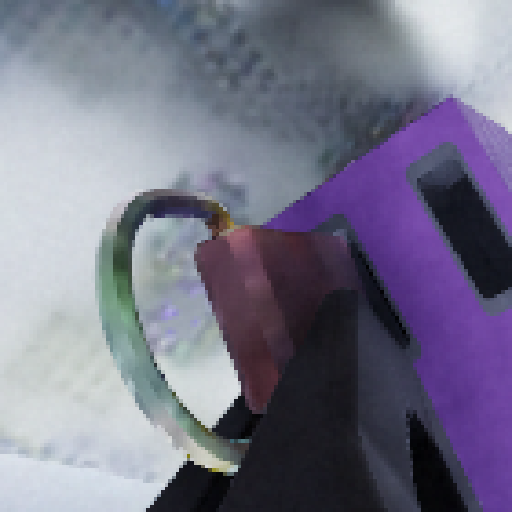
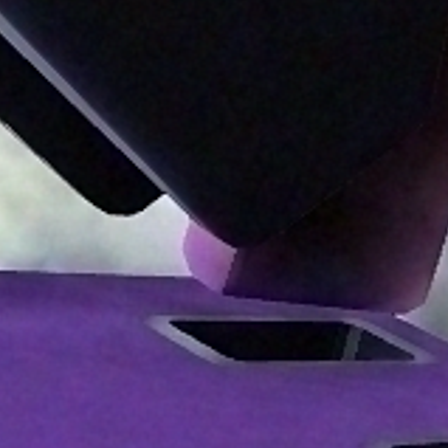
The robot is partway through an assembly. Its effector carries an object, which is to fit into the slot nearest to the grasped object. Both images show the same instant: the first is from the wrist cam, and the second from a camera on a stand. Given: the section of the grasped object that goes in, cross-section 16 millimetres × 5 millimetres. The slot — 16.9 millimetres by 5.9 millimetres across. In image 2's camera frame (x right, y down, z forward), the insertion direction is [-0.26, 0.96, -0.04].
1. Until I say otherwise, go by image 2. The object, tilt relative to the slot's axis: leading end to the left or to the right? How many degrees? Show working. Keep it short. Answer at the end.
Leading end at [301, 292]
10 mm back along its center line: [353, 129]
If it were straight, that would be at [345, 125]
The difference has a component of 8.7 px to the right
At about 17.46 px/mm, that's 8.7 / 17.46 = 0.5 mm
Its back end leans asin(0.5 / 10) = 3° that way, so its leading end points to the left
Answer: left, 3°
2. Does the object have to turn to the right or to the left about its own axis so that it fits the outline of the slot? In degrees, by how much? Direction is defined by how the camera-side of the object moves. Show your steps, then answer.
Across its leading end, its midline runs from [194, 281] to [398, 303]
Matched to the slot, that would run from [207, 290] to [385, 295]
So it's rolled about 8° to the left
Answer: right, 8°
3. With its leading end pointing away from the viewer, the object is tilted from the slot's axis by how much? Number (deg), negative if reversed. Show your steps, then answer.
If it were straight, the object would be seen about 78° from end-on
It's seen about 75° from end-on
Its back end leans 78 - 75 = 3° toward the viewer, so its leading end points away from the viewer
Answer: 3
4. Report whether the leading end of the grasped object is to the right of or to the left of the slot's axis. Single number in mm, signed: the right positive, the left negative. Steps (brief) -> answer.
Leading end at [301, 292], slot at [297, 340]
Gap along the axis ≈ 2.7 mm
Pushed straight in, it lands at [288, 338]
Its miss has a component of 8.6 px to the left
Scale that way ≈ 17.52 px/mm
Offset = 8.6 / 17.52 = 0.5 mm
Answer: -0.5
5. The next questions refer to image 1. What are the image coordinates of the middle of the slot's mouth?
[359, 295]
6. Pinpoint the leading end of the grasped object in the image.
[350, 301]
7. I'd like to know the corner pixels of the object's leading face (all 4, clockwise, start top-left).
[309, 248], [345, 232], [393, 356], [356, 370]
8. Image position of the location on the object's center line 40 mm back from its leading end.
[171, 331]
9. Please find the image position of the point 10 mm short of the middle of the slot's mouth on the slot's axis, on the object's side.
[327, 302]
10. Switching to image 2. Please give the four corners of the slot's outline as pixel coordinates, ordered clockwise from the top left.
[161, 319], [350, 321], [423, 359], [234, 362]
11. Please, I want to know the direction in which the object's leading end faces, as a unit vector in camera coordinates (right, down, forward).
[-0.31, 0.95, 0.01]
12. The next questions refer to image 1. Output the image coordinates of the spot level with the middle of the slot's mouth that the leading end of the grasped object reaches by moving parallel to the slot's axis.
[358, 299]
